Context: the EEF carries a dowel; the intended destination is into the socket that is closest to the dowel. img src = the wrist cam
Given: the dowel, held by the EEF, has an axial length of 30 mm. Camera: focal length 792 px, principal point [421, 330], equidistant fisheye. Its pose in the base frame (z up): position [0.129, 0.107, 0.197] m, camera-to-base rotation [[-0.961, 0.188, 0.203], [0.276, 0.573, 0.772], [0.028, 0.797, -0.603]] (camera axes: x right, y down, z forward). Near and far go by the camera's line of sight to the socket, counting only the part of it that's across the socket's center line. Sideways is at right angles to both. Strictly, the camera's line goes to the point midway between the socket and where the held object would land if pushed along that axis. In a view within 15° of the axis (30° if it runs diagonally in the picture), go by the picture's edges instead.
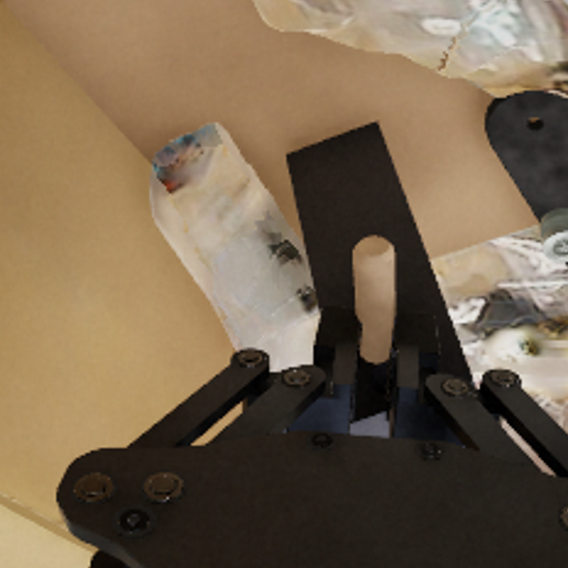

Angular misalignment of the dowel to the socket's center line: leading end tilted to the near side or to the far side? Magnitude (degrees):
Near side, 1 deg

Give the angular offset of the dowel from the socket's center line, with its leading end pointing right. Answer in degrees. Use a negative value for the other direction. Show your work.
Leading end at [376, 353]
30 mm back along its center line: [373, 245]
If it were straight, that would be at [333, 262]
The difference has a component of 44.0 px right
At about 5.35 px/mm, that's 44.0 / 5.35 = 8.2 mm
Its back end leans asin(8.2 / 30) = 16° that way, so its leading end points left
Answer: -16

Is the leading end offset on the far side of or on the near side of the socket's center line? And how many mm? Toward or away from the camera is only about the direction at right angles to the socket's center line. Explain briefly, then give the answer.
Leading end at [376, 353], socket at [387, 377]
Gap along the axis ≈ 9.0 mm
Pushed straight in, it lands at [387, 375]
Its miss has a component of 1.7 px to the far side
Scale that way ≈ 3.59 px/mm
Offset = 1.7 / 3.59 = 0.5 mm
Answer: Far side, 0.5 mm

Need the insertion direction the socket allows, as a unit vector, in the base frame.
[0.05, 1.00, 0.00]

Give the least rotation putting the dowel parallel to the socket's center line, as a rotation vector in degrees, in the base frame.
[-7, 0, 14]

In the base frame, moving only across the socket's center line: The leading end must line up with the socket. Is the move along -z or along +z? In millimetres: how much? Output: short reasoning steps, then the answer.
Move right ≈ -0.2 mm, along [-0.93, 0.05, -0.36]
Move to the far side ≈ -0.5 mm, along [0.36, -0.02, -0.93]
z: -0.2 × -0.36 + -0.5 × -0.93 = 0.5 mm
Answer: +z, 0.5 mm
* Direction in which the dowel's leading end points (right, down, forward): [-0.02, 0.69, 0.72]
